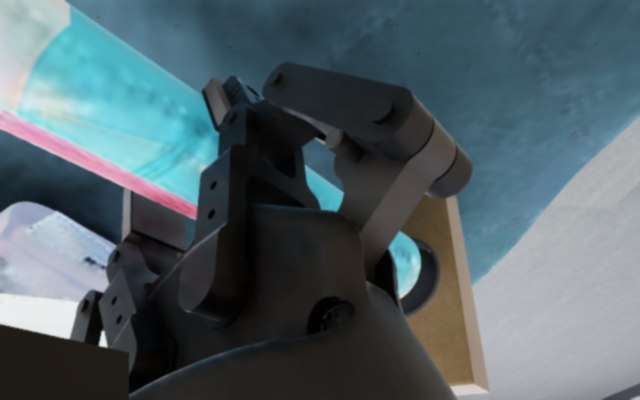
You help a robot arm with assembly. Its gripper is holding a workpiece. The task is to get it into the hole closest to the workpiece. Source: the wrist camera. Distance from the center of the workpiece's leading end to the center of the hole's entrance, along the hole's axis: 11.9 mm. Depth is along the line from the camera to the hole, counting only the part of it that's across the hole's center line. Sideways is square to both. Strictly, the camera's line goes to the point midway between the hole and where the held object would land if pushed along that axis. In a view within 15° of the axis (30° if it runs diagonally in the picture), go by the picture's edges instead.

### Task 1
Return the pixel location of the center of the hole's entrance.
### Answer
[397, 276]
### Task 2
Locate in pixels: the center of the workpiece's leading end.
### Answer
[388, 268]
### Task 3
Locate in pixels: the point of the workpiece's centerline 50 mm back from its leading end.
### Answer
[336, 239]
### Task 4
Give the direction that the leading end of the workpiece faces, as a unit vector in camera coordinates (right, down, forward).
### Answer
[0.65, 0.42, 0.63]
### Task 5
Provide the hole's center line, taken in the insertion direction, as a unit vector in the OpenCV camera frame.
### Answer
[0.60, 0.49, 0.63]
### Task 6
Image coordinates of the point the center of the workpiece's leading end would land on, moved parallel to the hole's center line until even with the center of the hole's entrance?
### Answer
[398, 276]
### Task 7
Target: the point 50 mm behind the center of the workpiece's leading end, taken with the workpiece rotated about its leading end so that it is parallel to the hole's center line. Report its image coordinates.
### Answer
[341, 232]
